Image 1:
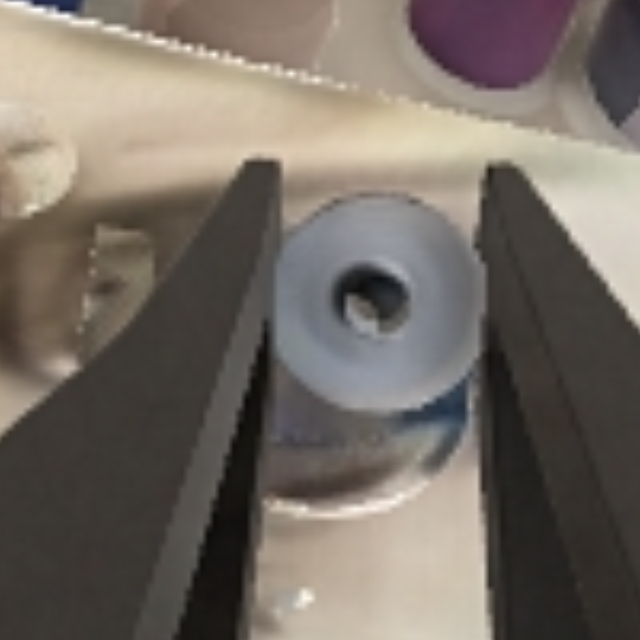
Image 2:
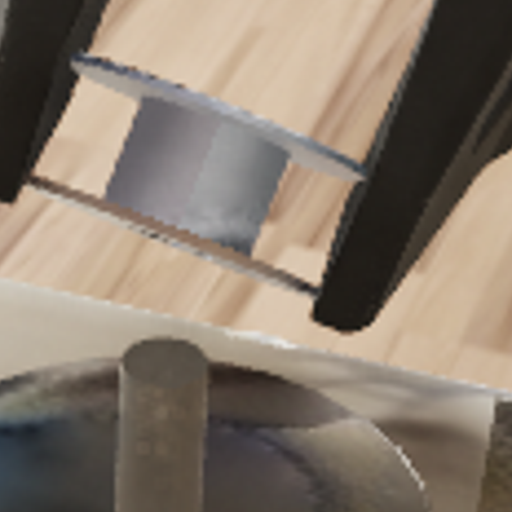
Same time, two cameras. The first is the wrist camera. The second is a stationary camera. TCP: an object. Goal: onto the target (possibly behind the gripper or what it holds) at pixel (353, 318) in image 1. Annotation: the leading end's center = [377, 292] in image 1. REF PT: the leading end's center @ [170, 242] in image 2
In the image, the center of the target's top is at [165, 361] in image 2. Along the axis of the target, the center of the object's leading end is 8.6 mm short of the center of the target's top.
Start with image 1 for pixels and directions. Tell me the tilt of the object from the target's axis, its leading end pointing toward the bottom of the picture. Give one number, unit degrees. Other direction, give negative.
-35

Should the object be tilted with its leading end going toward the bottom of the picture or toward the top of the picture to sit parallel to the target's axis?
Down

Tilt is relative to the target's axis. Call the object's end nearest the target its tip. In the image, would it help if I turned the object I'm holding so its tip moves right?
No

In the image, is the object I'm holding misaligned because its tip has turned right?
Yes

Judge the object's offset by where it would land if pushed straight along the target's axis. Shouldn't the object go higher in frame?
Yes

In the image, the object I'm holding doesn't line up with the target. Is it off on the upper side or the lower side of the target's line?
lower

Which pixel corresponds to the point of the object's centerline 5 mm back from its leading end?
[378, 300]

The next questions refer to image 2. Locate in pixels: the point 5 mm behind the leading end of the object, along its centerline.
[199, 168]

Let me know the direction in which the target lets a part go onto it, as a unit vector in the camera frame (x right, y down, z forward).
[-0.11, 0.83, 0.55]

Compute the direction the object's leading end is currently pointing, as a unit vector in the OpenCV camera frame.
[-0.36, 0.93, -0.05]

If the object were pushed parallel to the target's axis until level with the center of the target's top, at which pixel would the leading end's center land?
[165, 354]

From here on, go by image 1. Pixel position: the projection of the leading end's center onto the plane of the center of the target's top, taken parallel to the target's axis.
[354, 325]

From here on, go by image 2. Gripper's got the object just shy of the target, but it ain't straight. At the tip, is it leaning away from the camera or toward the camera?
Toward

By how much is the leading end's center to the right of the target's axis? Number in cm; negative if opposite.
0.00
